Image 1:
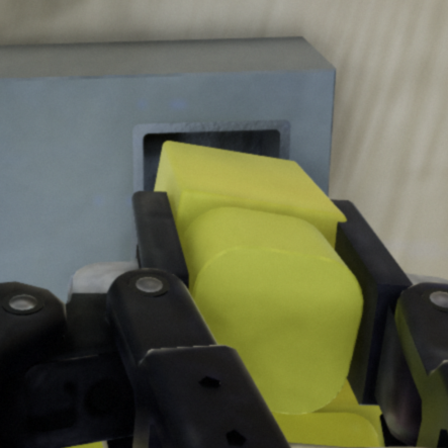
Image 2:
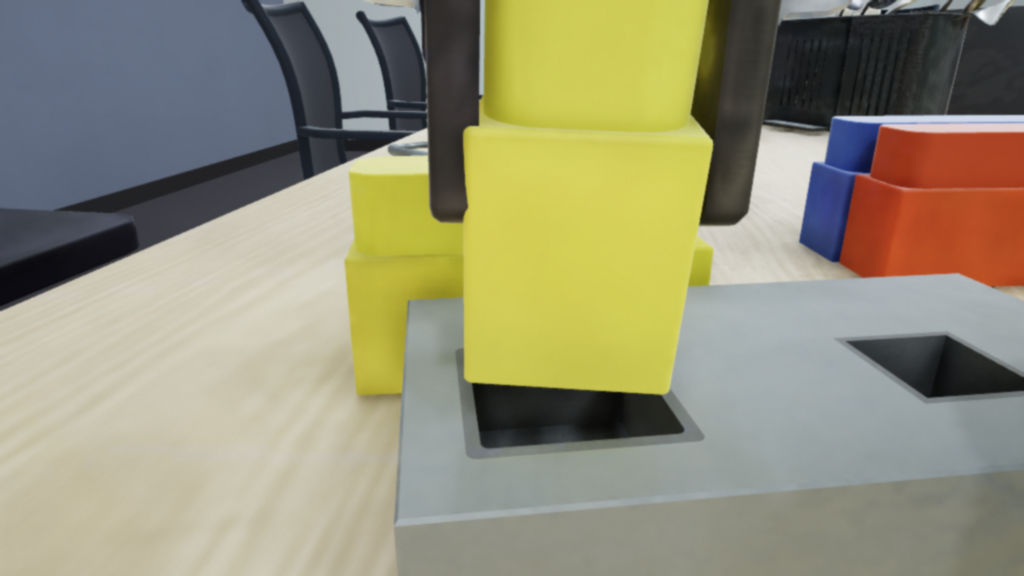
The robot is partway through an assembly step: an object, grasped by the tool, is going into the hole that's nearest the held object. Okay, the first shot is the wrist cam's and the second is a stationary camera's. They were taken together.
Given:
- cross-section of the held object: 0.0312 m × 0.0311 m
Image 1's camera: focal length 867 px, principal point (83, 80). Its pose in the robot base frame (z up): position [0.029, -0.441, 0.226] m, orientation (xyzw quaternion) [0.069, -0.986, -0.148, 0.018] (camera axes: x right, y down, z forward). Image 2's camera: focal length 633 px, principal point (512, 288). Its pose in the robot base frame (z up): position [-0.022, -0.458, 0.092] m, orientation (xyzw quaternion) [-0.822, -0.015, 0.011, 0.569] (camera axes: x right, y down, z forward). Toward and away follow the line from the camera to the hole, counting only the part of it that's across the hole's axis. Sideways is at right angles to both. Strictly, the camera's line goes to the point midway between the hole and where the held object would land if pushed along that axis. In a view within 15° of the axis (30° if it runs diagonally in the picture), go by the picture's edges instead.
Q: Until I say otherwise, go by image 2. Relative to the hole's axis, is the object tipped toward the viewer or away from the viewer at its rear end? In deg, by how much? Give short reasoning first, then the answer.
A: If it were straight, the object would be seen about 65° from end-on
It's seen about 58° from end-on
Its rear end leans 65 - 58 = 7° toward the viewer, so its leading end points away from the viewer
=> Toward, 7 degrees
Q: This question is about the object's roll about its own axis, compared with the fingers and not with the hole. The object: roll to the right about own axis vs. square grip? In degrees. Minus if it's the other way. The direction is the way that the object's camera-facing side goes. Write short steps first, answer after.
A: Across its leading end, its midline runs from (475, 329) to (656, 339)
Square in the fingers, that would run from (474, 335) to (653, 334)
So it's rolled about 7° to the left
=> -7
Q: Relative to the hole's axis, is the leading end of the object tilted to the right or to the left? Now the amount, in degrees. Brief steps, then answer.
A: Leading end at (565, 334)
50 mm back along its center line: (590, 19)
If it were straight, that would be at (575, 18)
The difference has a component of 14.9 px to the right
At about 7.21 px/mm, that's 14.9 / 7.21 = 2.1 mm
Its rear end leans asin(2.1 / 50) = 2° that way, so its leading end points to the left
=> Left, 2 degrees
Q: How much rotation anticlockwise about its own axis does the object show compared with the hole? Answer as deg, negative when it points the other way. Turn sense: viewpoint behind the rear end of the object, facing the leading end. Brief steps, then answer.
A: Across its leading end, its midline runs from (475, 329) to (656, 339)
Matched to the hole, that would run from (474, 338) to (652, 330)
So it's rolled about 11° clockwise
=> -11
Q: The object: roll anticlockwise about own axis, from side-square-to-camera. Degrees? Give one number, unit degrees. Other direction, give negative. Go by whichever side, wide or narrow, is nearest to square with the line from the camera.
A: 3
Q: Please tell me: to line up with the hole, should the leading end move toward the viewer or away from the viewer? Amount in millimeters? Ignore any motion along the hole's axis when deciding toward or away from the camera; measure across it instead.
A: Toward, 0.5 mm
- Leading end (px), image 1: (217, 215)
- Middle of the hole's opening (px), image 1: (210, 194)
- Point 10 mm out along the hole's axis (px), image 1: (217, 213)
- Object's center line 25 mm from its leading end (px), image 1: (236, 256)
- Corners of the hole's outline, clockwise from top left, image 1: (142, 133), (280, 129), (275, 253), (143, 257)
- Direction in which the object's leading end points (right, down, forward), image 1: [0.00, -0.17, 0.99]
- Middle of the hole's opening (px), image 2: (564, 388)
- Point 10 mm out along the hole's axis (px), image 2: (566, 337)
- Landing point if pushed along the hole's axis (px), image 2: (563, 386)
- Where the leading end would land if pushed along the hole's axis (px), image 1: (210, 197)
